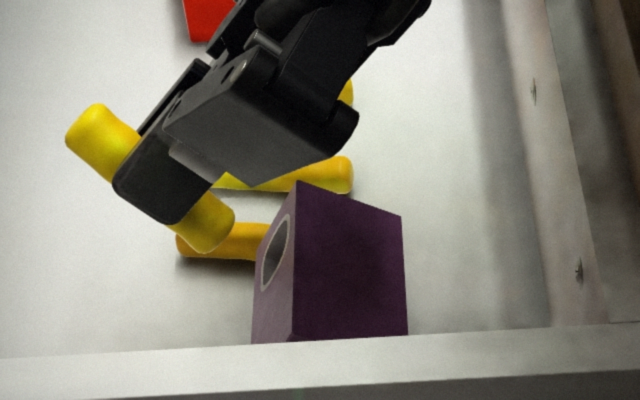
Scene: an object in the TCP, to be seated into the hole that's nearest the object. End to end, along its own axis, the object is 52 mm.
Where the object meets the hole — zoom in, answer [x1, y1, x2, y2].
[10, 70, 320, 380]
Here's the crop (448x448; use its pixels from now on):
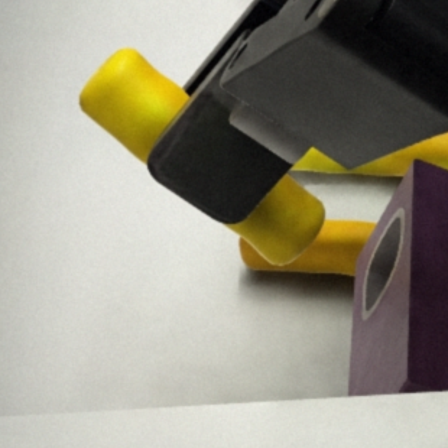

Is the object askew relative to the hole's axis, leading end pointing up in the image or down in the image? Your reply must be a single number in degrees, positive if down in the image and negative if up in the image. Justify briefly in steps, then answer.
Leading end at [307, 241]
50 mm back along its center line: [107, 79]
If it were straight, that would be at [61, 158]
The difference has a component of 89.2 px up in the image
At about 5.31 px/mm, that's 89.2 / 5.31 = 16.8 mm
Its tail end leans asin(16.8 / 50) = 20° that way, so its leading end points down in the image
Final answer: 20

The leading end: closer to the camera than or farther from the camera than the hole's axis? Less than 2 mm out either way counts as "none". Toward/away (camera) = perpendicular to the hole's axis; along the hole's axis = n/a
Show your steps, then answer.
Leading end at [307, 241], hole at [382, 263]
Gap along the axis ≈ 14.7 mm
Pushed straight in, it lands at [377, 265]
Its miss has a component of 4.8 px farther from the camera
Scale that way ≈ 1.24 px/mm
Offset = 4.8 / 1.24 = 3.9 mm
Final answer: Farther

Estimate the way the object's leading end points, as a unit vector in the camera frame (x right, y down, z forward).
[0.74, 0.62, 0.27]
